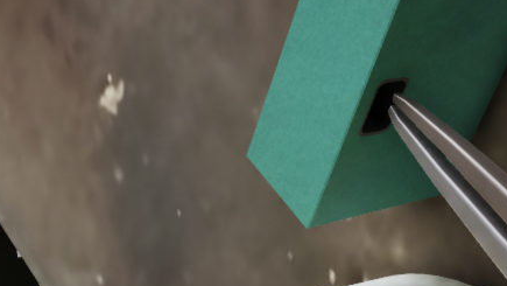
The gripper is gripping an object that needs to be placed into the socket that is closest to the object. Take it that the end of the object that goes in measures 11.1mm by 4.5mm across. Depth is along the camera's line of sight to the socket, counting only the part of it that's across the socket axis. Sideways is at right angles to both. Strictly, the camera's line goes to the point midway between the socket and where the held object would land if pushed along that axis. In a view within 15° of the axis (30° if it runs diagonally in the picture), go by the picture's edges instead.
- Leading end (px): [394, 102]
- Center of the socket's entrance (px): [383, 107]
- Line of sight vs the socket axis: 57 deg
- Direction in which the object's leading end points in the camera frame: [-0.56, -0.54, 0.62]
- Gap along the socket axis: 4.7 mm
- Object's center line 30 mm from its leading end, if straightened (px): [473, 185]
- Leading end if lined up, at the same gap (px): [395, 119]
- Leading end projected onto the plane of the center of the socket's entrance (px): [382, 90]

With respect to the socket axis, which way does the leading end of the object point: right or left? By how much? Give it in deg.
0 deg

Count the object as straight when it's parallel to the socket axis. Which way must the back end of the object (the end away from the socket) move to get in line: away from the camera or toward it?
Away from the camera

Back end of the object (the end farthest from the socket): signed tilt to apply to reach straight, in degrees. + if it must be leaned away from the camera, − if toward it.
11°

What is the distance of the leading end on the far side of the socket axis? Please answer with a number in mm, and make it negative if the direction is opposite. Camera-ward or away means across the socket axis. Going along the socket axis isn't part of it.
-5.4

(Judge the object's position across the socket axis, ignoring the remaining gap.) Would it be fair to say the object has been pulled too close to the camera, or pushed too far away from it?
pulled
